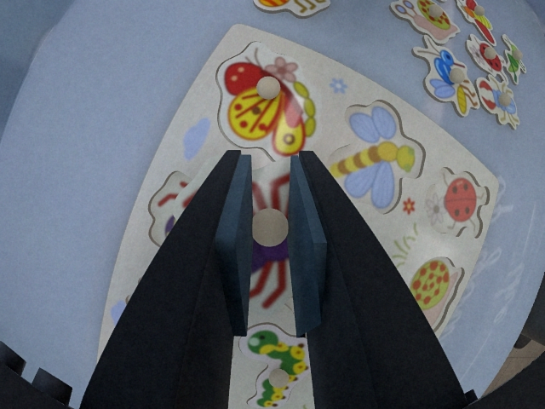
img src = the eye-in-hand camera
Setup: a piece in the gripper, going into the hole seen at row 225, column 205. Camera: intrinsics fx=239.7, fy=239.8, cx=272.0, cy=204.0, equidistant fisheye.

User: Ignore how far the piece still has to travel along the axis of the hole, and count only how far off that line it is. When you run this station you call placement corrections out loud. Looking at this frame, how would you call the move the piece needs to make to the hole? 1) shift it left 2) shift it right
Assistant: 1
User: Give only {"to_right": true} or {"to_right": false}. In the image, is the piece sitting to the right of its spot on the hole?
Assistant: {"to_right": true}
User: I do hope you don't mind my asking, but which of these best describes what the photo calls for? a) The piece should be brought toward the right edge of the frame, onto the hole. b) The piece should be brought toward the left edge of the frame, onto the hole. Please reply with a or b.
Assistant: b
